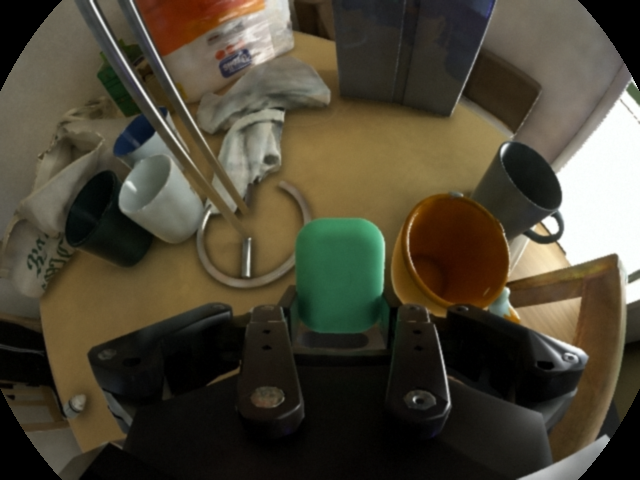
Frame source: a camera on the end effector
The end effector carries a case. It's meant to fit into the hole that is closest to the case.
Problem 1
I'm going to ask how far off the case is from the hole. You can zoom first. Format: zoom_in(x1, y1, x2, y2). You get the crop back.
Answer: zoom_in(240, 190, 490, 440)
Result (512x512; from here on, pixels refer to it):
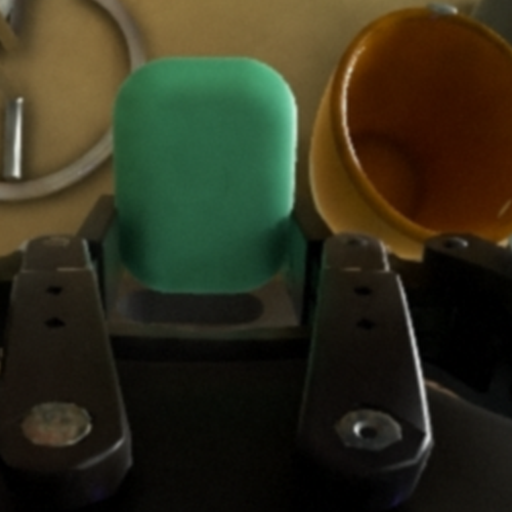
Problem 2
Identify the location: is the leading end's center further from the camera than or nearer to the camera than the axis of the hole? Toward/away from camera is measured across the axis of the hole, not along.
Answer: Nearer
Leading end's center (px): [202, 288]
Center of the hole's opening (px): [190, 306]
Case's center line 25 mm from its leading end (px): [203, 199]
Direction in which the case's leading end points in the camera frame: [0.01, 0.99, 0.11]
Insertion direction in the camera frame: [0.00, 1.00, 0.07]
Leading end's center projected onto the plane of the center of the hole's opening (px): [200, 346]
